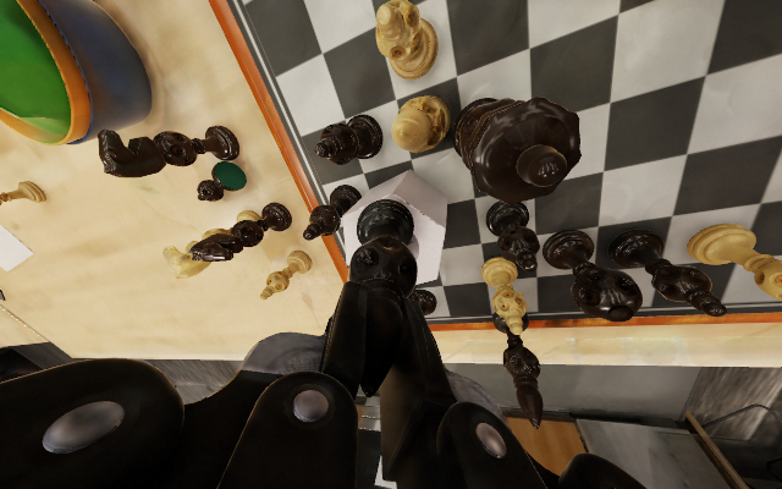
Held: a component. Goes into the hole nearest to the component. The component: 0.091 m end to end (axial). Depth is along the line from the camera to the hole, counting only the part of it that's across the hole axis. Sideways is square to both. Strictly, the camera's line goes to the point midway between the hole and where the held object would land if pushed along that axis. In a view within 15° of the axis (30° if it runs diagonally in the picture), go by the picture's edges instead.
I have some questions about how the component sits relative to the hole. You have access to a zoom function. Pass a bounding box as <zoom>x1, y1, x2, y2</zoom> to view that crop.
<zoom>160, 70, 550, 460</zoom>
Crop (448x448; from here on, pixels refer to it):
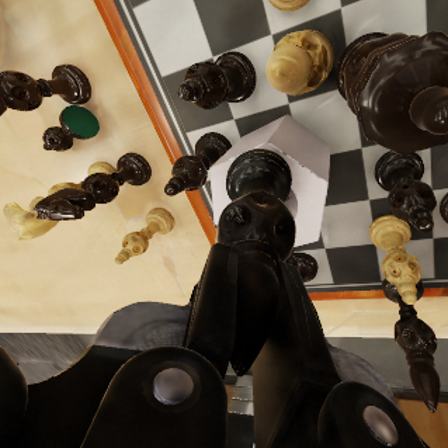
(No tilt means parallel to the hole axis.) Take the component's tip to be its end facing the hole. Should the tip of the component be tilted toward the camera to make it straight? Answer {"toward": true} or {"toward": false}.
{"toward": true}
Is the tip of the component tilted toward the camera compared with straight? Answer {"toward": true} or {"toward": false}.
{"toward": false}
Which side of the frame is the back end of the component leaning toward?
Right
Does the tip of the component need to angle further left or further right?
Further right
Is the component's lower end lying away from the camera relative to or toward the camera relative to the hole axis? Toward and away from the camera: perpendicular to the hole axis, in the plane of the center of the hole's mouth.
Toward
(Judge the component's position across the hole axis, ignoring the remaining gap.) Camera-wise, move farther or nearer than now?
Farther
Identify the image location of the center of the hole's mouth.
[265, 205]
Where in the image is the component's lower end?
[259, 179]
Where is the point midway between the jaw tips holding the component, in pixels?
[245, 285]
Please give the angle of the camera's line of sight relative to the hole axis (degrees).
33 degrees
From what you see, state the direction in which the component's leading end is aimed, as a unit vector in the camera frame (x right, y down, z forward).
[0.01, -0.47, 0.89]
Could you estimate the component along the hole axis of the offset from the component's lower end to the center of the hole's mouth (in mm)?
5 mm
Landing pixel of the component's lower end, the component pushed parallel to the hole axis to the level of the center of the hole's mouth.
[262, 175]
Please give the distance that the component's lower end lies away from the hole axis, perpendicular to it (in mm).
18 mm
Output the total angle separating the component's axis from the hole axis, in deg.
12 degrees
